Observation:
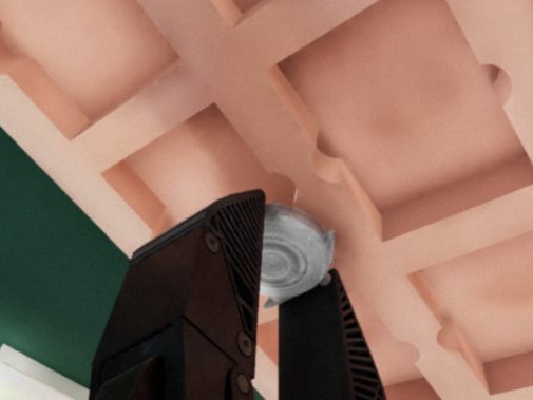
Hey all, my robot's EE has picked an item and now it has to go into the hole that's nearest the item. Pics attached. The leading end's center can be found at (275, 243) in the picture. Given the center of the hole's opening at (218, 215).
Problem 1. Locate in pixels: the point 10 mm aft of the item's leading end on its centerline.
(271, 263)
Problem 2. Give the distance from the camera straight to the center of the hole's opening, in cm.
20.1 cm
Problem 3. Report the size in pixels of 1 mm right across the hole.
2.5
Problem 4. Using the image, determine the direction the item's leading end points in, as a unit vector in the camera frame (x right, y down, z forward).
[0.10, -0.51, 0.86]
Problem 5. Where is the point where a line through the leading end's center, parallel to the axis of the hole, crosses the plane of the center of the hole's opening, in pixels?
(279, 226)
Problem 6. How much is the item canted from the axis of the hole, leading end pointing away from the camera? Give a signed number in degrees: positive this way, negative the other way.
-1.2
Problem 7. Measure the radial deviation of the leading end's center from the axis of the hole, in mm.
24.5 mm
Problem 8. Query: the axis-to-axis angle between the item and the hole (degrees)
2.9°
